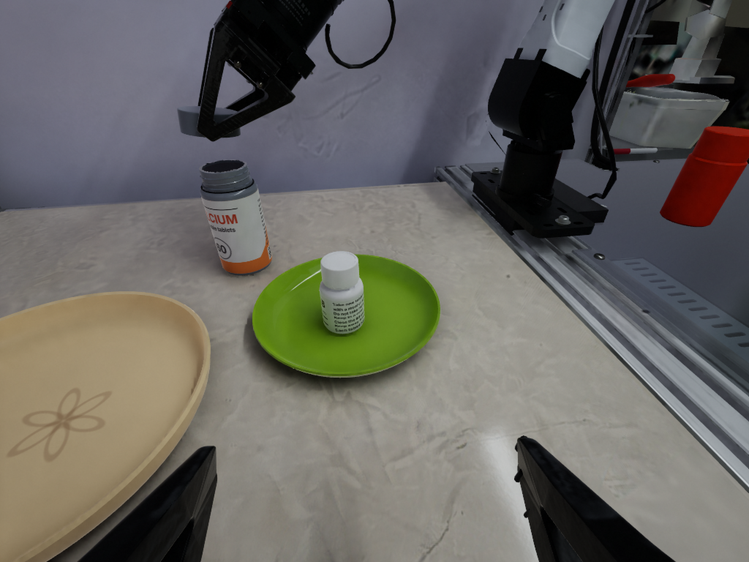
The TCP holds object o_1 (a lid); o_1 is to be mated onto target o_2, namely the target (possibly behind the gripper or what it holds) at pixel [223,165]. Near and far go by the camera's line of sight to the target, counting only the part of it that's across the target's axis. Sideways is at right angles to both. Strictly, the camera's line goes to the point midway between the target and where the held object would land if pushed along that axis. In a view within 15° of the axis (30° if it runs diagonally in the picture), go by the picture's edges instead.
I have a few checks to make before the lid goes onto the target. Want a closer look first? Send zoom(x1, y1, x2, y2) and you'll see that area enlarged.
zoom(150, 100, 270, 220)
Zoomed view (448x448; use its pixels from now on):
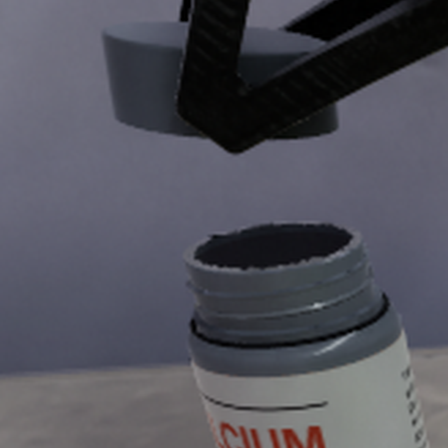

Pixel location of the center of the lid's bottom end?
(229, 119)

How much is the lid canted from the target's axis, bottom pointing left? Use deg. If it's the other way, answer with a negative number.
8

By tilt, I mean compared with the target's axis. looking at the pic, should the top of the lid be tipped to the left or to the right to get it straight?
left

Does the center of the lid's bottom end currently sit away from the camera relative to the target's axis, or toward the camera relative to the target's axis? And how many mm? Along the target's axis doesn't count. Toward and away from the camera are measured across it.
Unclear from this view: somewhere between 12.0 mm away and 22.0 mm away. A closer look or another angle would help.

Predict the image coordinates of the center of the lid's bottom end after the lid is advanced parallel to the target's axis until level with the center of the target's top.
(257, 225)

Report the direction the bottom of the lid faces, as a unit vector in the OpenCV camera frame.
[-0.11, 0.85, 0.52]

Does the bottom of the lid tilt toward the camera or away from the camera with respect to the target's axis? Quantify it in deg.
Toward, 1°

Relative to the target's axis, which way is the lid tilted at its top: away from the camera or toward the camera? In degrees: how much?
Away, 1°

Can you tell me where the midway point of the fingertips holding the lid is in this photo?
(201, 112)

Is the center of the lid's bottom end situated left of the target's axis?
Yes

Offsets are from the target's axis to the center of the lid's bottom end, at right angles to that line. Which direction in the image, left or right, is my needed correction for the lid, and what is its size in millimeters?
Right, 2.6 mm

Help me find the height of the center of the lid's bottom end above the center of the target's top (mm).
24.7 mm

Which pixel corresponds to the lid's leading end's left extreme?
(113, 115)

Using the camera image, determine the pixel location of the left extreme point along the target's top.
(181, 255)
